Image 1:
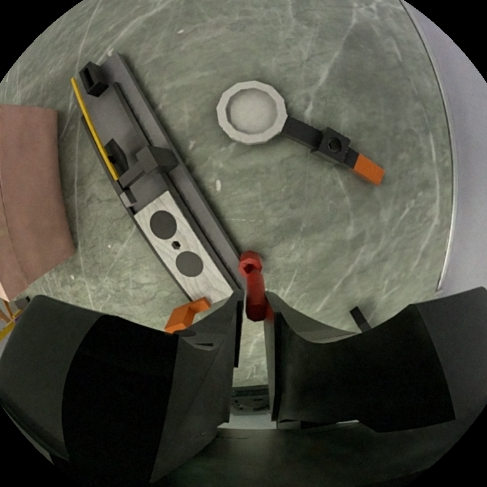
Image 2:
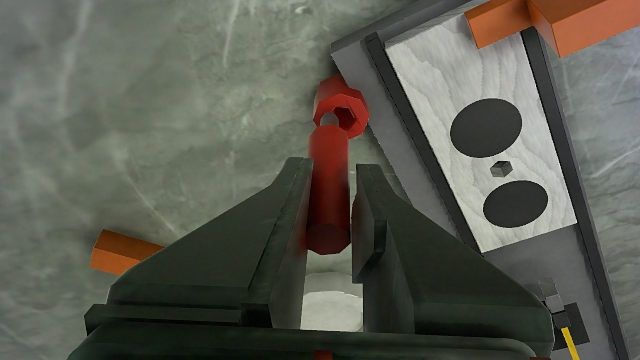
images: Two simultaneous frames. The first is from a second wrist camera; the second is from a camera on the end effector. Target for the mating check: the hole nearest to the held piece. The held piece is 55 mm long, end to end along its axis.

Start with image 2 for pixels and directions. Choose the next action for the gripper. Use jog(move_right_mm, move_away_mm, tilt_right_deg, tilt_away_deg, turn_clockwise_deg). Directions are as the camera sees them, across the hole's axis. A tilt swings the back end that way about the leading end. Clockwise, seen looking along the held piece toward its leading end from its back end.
jog(3.8, 1.7, 0, -4, 0)
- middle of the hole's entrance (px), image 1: [250, 268]
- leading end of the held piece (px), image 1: [255, 271]
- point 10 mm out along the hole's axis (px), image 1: [250, 275]
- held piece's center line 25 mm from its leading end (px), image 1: [255, 286]
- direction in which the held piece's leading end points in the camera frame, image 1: [0.03, -0.29, 0.96]
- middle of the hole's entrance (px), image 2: [341, 118]
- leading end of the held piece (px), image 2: [329, 116]
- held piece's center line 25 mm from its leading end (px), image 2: [328, 164]
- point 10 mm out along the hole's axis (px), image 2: [341, 134]
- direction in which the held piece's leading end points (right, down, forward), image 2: [0.03, -0.67, 0.74]
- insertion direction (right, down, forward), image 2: [0.03, -0.62, 0.79]
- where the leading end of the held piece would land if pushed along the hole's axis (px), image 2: [329, 114]
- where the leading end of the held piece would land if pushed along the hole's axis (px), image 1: [255, 270]
